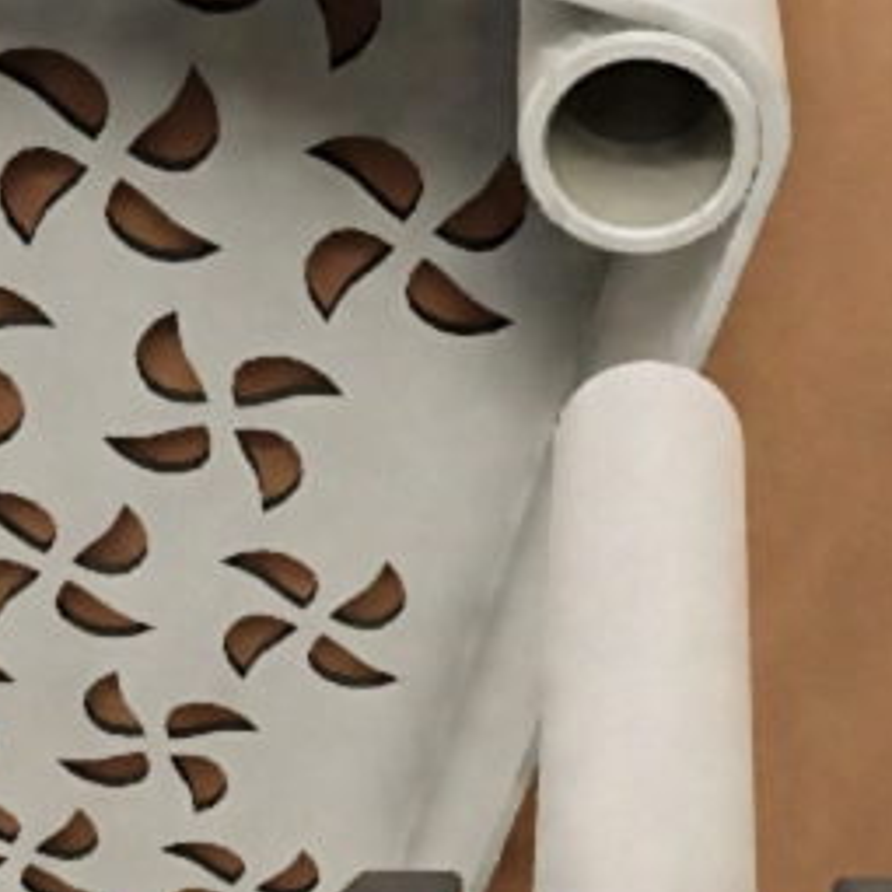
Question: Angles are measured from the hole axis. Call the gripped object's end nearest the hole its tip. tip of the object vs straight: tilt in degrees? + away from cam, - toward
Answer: +9°
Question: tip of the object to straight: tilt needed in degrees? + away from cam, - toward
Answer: -9°
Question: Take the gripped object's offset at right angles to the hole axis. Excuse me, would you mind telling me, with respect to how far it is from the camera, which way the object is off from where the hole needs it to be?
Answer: Too far from the camera
